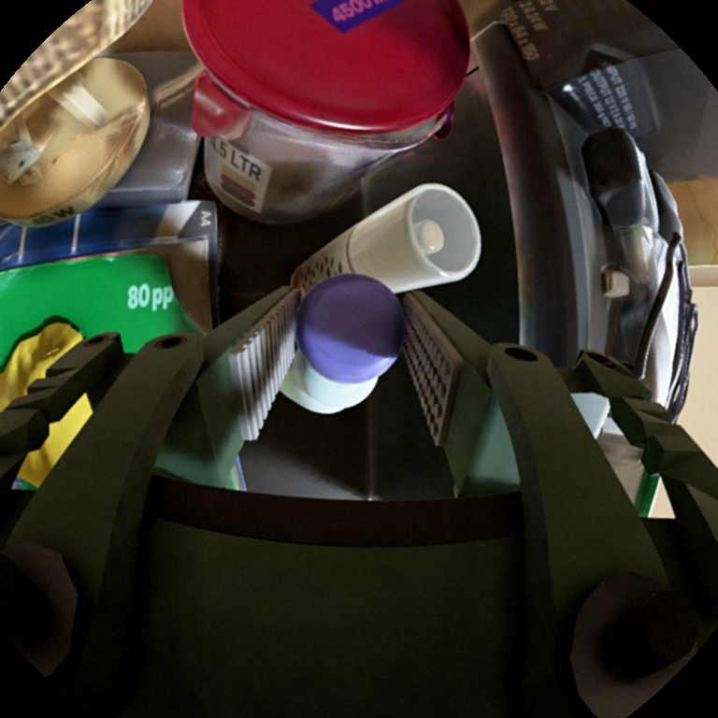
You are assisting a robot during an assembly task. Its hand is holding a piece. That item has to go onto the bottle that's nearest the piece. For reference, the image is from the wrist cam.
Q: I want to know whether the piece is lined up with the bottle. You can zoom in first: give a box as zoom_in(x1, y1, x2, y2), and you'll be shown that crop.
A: zoom_in(190, 230, 440, 480)
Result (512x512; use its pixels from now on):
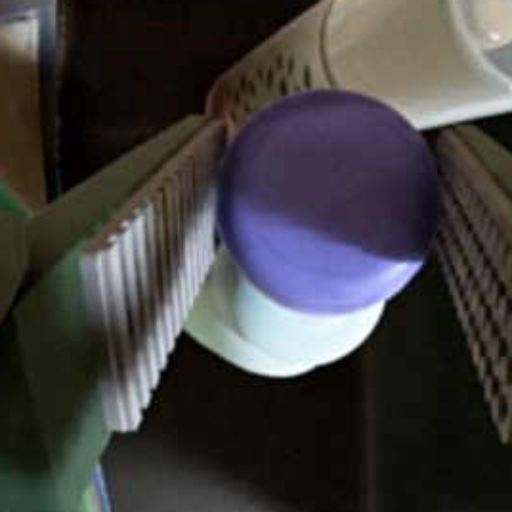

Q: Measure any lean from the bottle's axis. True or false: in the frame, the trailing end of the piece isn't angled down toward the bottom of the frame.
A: True

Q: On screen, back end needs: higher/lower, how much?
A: Lower, 12°

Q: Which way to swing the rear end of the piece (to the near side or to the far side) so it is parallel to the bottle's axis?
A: far side

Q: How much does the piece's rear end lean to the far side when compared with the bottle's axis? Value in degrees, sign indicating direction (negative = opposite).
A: -26

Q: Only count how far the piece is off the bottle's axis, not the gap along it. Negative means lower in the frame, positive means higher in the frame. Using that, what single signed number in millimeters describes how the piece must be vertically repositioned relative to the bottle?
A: -14.5 mm

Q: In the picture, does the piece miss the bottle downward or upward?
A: It misses upward in the picture.

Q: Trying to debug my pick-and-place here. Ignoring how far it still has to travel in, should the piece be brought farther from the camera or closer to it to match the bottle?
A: Farther

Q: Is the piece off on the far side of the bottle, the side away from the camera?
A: No

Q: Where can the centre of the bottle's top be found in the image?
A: (312, 280)

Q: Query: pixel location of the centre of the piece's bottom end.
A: (327, 212)

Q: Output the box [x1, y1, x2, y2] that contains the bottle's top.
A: [229, 193, 387, 364]

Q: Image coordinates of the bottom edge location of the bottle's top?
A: (301, 365)

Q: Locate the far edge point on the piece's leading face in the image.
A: (431, 216)

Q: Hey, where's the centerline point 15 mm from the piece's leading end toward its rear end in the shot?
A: (328, 190)

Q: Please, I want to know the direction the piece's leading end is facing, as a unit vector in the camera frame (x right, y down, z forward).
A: [-0.04, 0.18, 0.98]

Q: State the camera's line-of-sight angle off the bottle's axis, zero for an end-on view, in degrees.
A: 24 degrees

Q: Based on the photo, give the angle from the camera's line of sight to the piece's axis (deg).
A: 15 degrees

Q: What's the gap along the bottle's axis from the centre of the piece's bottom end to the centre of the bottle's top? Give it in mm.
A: 10.9 mm

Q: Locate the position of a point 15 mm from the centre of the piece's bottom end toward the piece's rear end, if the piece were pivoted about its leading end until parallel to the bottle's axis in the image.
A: (362, 212)

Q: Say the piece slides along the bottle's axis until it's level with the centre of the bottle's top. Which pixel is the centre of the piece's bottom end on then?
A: (305, 211)
